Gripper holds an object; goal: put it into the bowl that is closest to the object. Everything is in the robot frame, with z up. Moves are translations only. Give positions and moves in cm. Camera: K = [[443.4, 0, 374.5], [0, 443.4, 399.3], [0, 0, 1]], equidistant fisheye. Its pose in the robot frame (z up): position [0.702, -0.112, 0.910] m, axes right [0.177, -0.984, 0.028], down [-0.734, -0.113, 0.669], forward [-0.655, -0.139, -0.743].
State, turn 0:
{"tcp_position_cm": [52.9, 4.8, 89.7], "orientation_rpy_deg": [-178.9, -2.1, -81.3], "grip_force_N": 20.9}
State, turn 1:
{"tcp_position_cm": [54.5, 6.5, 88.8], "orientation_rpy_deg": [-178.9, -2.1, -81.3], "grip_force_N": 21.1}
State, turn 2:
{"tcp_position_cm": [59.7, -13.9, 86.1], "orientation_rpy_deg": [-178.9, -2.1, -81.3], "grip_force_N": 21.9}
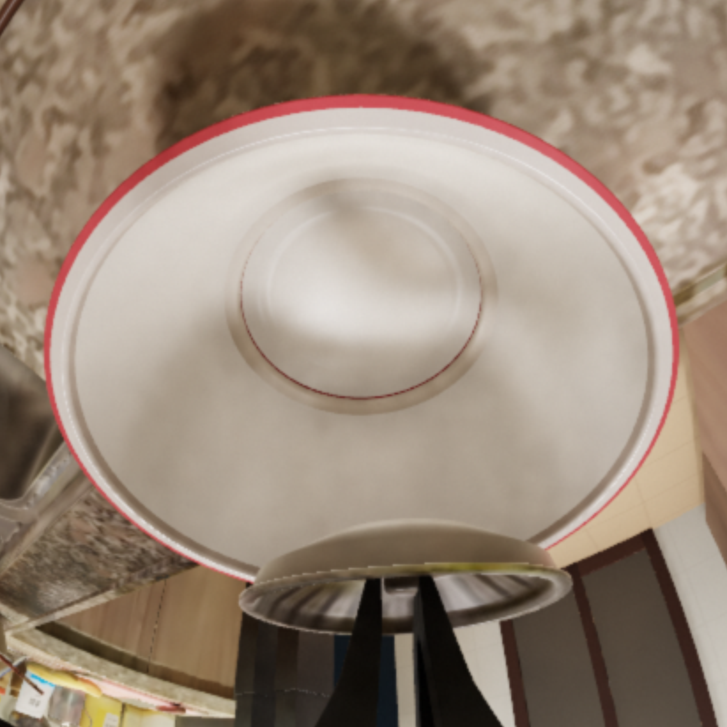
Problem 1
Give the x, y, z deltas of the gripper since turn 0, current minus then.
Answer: [6.8, -18.7, -3.6]

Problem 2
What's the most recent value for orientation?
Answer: [-178.9, -2.1, -81.3]

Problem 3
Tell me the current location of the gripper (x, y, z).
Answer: [59.7, -13.9, 86.1]

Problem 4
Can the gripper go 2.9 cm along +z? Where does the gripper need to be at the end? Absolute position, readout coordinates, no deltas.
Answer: [59.7, -13.9, 89.0]
